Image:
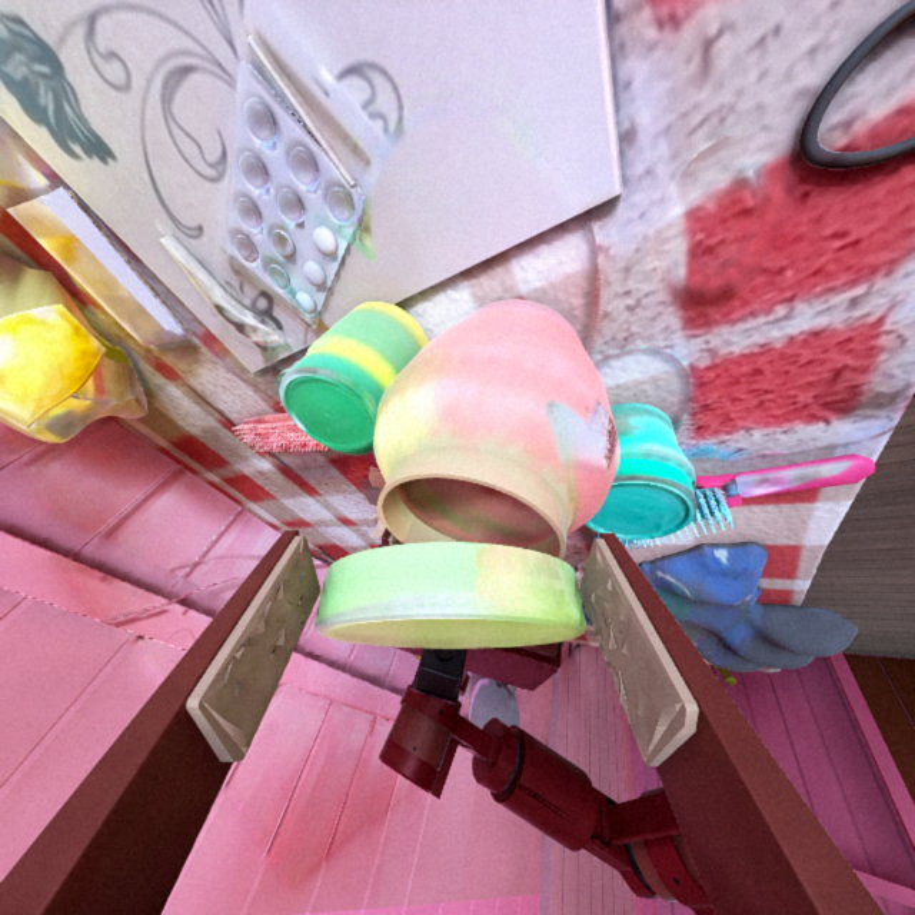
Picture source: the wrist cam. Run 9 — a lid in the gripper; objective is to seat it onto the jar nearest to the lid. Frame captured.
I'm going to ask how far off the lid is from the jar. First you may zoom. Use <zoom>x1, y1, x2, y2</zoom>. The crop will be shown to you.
<zoom>290, 300, 740, 750</zoom>
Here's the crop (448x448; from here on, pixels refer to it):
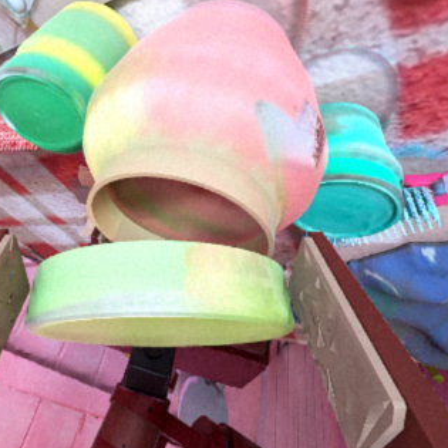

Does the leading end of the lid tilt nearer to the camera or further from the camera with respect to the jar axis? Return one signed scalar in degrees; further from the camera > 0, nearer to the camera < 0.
-4.8

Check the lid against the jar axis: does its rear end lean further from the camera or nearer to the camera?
Further

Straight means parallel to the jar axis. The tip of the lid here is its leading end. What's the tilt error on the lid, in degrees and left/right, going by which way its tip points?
15.6° left

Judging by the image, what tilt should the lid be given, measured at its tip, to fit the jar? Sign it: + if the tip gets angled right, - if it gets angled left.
15.6°

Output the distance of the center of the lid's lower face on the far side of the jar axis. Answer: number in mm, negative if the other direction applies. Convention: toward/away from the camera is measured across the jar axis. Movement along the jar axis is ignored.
-5.7

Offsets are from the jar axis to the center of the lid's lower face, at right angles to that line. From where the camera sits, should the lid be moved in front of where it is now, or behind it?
behind

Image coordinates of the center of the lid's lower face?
(160, 283)

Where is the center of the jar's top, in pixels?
(175, 234)

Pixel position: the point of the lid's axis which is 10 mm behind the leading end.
(160, 314)

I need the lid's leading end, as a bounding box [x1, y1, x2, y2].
[35, 240, 284, 305]

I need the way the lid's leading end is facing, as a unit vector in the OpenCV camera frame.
[0.00, -0.81, 0.58]

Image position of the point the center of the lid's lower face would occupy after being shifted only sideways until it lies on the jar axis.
(160, 288)

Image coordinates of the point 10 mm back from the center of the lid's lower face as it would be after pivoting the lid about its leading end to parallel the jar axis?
(152, 312)

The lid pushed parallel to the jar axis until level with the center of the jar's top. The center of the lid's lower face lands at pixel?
(175, 227)
